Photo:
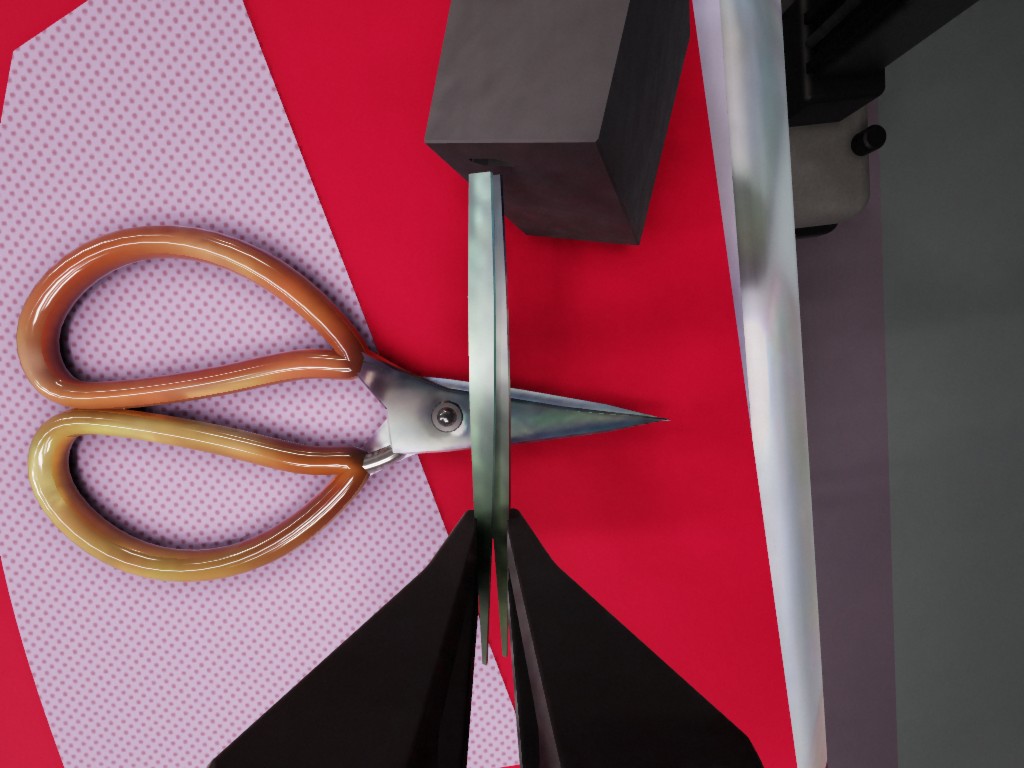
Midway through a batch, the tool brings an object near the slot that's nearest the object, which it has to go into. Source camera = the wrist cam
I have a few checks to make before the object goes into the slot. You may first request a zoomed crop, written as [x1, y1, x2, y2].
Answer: [320, 60, 630, 370]
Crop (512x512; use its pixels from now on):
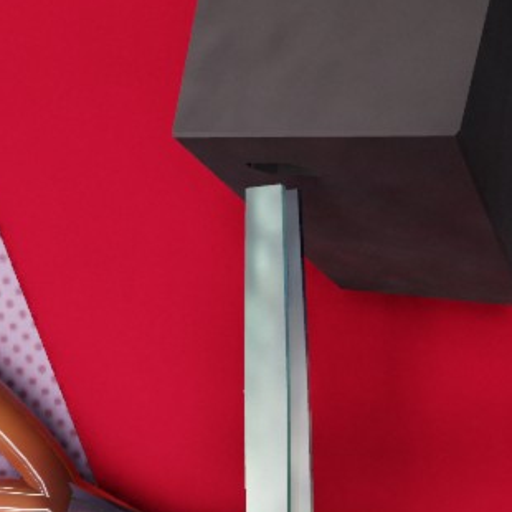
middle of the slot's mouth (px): (282, 169)
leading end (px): (273, 186)
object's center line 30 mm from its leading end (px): (277, 432)
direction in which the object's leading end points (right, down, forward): [-0.01, -0.97, -0.24]
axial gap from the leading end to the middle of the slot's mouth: 6 mm
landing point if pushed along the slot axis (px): (283, 137)
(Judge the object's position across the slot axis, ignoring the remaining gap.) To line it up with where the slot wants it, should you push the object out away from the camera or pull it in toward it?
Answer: Push out
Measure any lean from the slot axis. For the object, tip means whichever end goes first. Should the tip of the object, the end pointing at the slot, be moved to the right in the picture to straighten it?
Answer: Yes
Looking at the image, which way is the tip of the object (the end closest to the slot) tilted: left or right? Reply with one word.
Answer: left
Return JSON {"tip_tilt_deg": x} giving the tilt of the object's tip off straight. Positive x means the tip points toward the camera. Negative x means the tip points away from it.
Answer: {"tip_tilt_deg": 7}
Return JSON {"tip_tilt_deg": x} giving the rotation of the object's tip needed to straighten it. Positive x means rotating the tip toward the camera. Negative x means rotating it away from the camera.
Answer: {"tip_tilt_deg": -7}
